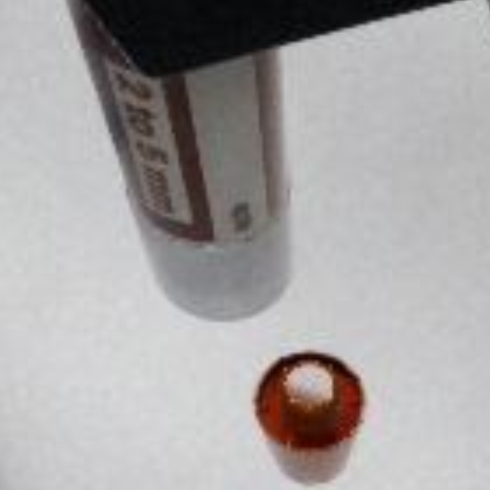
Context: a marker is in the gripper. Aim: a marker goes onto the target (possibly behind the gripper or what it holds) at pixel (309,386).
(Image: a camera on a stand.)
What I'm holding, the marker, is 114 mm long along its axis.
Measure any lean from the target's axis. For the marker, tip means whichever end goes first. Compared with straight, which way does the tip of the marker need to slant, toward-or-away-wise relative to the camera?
Toward the camera

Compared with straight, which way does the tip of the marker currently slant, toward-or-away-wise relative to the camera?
Away from the camera

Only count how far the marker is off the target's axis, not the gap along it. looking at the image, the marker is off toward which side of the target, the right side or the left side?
the left side

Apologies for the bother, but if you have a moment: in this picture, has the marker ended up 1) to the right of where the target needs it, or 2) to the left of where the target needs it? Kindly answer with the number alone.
2

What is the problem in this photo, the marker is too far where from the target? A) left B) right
A

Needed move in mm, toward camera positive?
2.7 mm

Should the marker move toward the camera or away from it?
toward
